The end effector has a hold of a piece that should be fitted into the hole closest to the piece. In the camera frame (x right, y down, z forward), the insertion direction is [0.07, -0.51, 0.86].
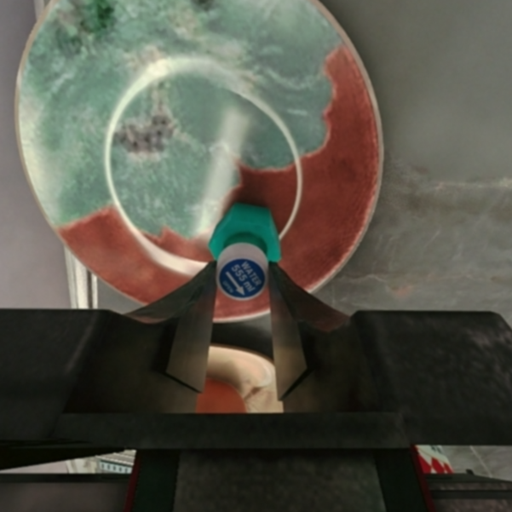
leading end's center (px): (242, 266)
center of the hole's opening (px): (244, 252)
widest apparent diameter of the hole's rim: 47 px
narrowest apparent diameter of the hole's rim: 39 px
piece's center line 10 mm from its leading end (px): (242, 274)

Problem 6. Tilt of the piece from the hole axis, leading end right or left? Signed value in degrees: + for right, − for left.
-3
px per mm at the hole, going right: 1.5

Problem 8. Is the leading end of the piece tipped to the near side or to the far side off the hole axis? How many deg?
7 degrees to the far side

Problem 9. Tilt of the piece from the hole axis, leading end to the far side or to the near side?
far side
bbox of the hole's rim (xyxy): [221, 231, 267, 271]
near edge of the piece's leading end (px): (245, 242)
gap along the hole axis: 18.4 mm
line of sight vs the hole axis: 32 degrees
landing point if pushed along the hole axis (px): (244, 250)

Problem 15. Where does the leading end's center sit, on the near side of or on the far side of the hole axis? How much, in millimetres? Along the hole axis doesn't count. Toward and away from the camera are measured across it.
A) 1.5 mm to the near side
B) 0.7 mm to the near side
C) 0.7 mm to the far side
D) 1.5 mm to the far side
A
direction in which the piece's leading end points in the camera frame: [0.00, -0.41, 0.91]
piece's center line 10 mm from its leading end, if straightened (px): (241, 276)
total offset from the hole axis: 1.5 mm
